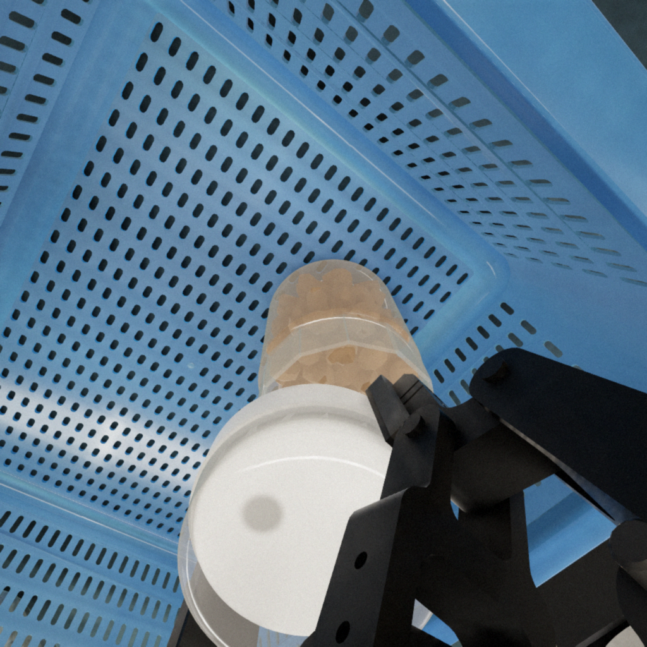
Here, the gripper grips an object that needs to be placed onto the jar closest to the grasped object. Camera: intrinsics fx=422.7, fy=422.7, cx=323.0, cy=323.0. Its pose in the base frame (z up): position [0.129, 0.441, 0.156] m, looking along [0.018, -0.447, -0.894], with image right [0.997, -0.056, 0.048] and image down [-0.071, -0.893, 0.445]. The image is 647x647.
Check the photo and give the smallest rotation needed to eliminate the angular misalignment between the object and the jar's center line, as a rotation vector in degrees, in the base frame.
[17, 0, 0]

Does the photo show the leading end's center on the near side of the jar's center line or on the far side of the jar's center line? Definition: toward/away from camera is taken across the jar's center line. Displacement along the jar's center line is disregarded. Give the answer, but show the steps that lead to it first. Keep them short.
Leading end at (313, 489), jar at (347, 421)
Gap along the axis ≈ 17.3 mm
Pushed straight on, it lands at (312, 449)
Its miss has a component of 25.2 px to the far side
Scale that way ≈ 2.27 px/mm
Offset = 25.2 / 2.27 = 11.1 mm
Answer: far side

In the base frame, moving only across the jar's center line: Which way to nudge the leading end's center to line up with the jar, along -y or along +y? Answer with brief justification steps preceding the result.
Move right ≈ 12.7 mm, along [1.00, 0.02, 0.00]
Move to the far side ≈ -11.1 mm, along [0.02, -1.00, 0.00]
y: 12.7 × 0.02 + -11.1 × -1.0 = 11.4 mm
Answer: +y

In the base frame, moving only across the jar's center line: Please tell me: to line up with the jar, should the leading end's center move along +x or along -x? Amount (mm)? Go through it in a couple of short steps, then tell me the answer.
Move right ≈ 12.7 mm, along [1.00, 0.02, 0.00]
Move to the far side ≈ -11.1 mm, along [0.02, -1.00, 0.00]
x: 12.7 × 1.0 + -11.1 × 0.02 = 12.5 mm
Answer: 12.5 mm +x

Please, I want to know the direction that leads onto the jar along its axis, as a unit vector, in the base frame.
[0.00, 0.00, -1.00]

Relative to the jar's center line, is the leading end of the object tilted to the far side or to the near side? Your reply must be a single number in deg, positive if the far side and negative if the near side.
17

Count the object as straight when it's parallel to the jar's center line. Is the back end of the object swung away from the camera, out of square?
No

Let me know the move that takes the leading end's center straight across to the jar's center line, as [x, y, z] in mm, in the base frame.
[12.5, 11.3, 0.0]
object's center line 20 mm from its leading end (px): (314, 531)
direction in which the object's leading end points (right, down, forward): [-0.03, -0.17, 0.99]
